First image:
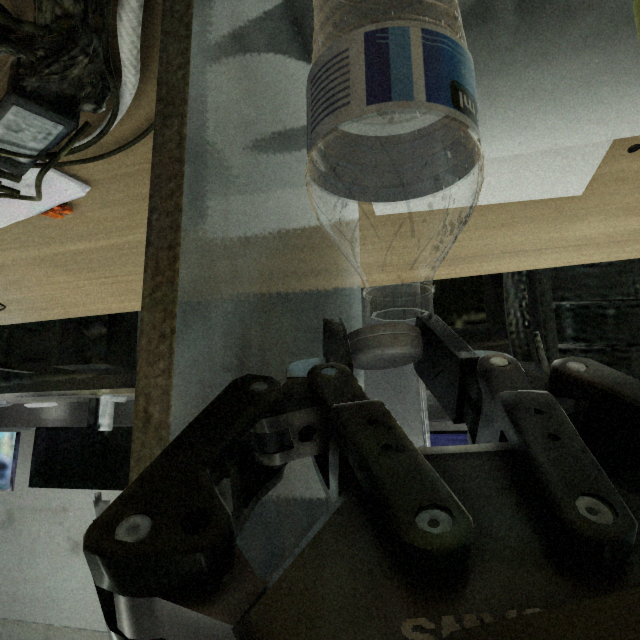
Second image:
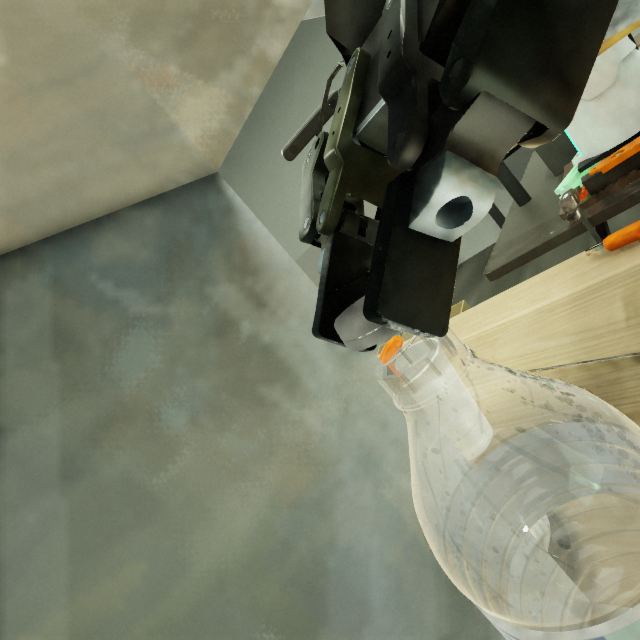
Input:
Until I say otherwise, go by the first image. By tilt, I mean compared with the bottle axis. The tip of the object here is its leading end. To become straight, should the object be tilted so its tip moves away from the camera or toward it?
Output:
It should be tilted so its tip moves toward the camera.

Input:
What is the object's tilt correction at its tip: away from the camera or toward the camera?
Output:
The tip needs 5.5° toward the camera.

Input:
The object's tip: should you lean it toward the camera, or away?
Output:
toward

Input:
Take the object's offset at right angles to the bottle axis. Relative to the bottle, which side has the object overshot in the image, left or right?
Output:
Left

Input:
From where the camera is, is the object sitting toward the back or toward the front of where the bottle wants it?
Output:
front

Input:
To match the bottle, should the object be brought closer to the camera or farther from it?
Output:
Farther

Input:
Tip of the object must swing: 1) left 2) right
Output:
2

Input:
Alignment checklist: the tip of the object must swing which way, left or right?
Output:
right
